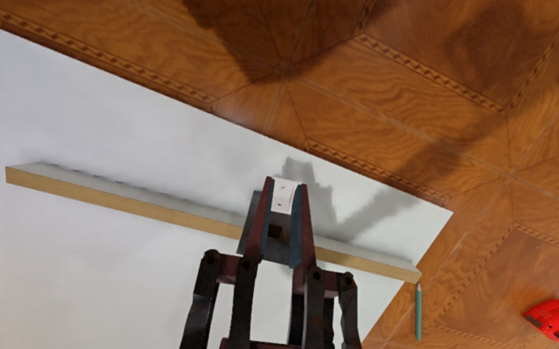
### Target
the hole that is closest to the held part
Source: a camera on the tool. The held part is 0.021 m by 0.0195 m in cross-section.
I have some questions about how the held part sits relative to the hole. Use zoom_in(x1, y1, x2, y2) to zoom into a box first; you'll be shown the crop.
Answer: zoom_in(230, 160, 330, 260)
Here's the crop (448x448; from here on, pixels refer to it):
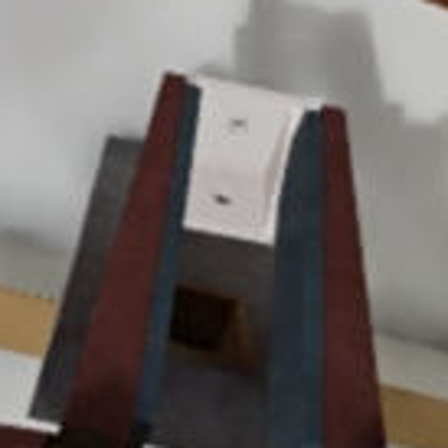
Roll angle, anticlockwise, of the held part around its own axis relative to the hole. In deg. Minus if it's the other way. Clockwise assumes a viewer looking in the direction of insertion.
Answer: +0.7
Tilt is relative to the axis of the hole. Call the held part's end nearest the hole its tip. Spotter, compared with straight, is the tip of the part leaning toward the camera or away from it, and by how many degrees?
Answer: Away from the camera, 26.0°
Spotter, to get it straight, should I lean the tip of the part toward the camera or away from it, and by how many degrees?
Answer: Toward the camera, 26.0°
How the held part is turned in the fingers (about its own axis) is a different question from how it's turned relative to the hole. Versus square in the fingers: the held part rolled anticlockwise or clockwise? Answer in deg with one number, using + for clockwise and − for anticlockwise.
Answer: +0.3
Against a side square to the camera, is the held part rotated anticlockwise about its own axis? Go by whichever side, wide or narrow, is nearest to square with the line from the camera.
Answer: Yes
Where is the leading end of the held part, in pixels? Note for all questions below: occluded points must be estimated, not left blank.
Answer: (221, 195)
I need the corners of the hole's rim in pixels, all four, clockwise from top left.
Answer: (139, 275), (236, 300), (243, 359), (133, 332)
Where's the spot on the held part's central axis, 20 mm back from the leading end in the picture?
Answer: (245, 128)
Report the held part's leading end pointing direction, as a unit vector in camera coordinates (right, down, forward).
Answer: [-0.23, 0.74, 0.64]
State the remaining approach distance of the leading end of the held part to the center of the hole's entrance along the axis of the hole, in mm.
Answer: 28.4 mm
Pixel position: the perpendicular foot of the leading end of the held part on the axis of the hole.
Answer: (230, 198)
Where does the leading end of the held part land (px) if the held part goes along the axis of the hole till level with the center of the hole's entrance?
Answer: (179, 312)
